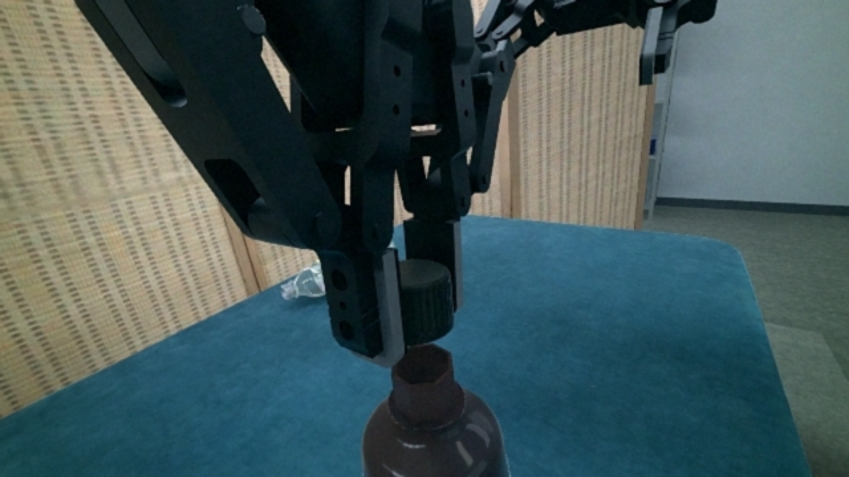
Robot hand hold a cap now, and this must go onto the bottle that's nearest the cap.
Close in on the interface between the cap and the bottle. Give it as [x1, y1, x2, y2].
[320, 260, 510, 450]
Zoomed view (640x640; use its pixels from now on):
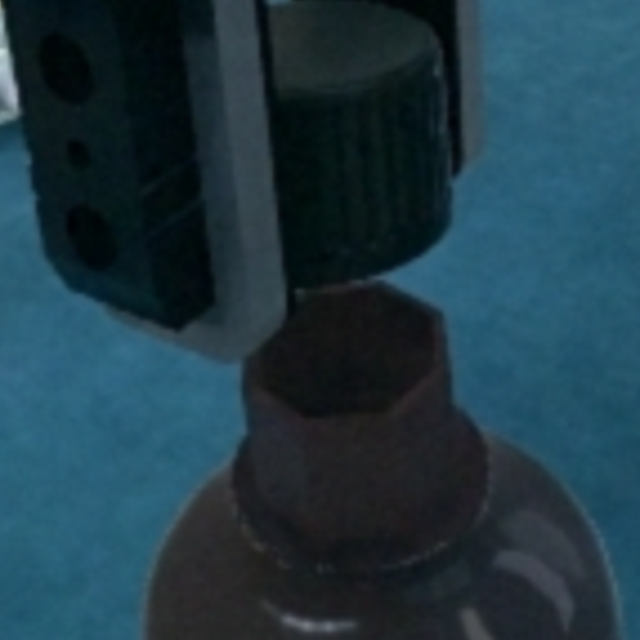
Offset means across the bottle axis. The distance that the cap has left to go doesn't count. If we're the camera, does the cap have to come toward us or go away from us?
away from us
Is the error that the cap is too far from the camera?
No
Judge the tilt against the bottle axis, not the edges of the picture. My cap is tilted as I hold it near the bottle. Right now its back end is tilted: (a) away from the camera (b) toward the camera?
a
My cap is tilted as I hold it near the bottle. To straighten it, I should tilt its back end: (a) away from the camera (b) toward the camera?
b
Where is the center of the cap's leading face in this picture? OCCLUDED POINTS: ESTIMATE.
(311, 211)
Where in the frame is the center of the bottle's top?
(344, 347)
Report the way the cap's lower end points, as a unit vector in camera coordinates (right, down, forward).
[0.08, 0.96, 0.27]
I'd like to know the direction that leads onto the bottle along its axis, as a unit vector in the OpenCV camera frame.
[0.09, 0.93, 0.34]
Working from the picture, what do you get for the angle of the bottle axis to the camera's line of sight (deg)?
50°
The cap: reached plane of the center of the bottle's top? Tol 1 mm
No
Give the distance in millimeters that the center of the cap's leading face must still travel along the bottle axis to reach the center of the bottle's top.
20 mm
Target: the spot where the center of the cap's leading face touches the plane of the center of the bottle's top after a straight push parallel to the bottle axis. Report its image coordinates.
(329, 358)
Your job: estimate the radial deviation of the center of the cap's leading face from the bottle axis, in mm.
2 mm
